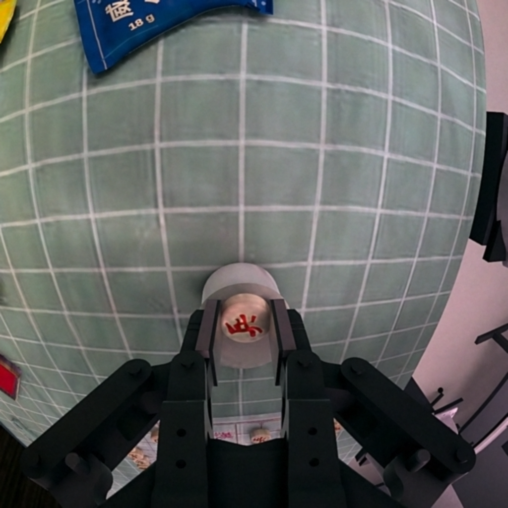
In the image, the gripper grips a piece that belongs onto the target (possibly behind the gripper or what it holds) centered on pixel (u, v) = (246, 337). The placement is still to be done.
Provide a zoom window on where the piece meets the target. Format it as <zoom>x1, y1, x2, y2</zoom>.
<zoom>130, 160, 390, 420</zoom>
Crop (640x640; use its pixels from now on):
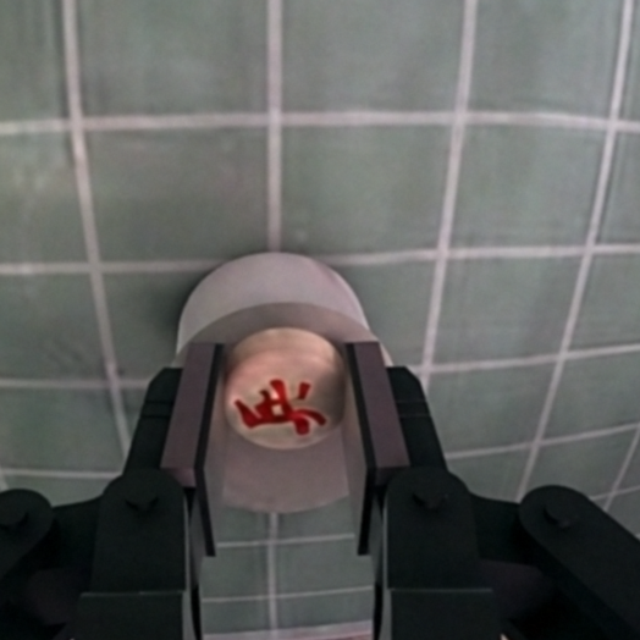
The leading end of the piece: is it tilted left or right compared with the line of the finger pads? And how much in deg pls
0 deg
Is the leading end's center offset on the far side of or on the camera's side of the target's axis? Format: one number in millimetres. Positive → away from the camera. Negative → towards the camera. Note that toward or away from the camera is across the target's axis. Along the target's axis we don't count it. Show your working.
Leading end at (284, 375), target at (285, 437)
Gap along the axis ≈ 1.7 mm
Pushed straight on, it lands at (284, 370)
Its miss has a component of 66.4 px towards the camera
Scale that way ≈ 3.51 px/mm
Offset = 66.4 / 3.51 = 18.9 mm
=> -18.9
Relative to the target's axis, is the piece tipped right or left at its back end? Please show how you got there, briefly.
Leading end at (284, 375)
10 mm back along its center line: (285, 406)
If it were straight, that would be at (289, 406)
The difference has a component of 4.3 px left
At about 5.21 px/mm, that's 4.3 / 5.21 = 0.8 mm
Its back end leans asin(0.8 / 10) = 5° that way, so its leading end points right
=> Left
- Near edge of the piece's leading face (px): (277, 324)
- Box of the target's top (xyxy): [163, 336, 405, 514]
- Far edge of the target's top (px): (297, 514)
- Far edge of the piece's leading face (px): (290, 419)
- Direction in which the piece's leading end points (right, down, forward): [-0.03, -0.42, 0.91]
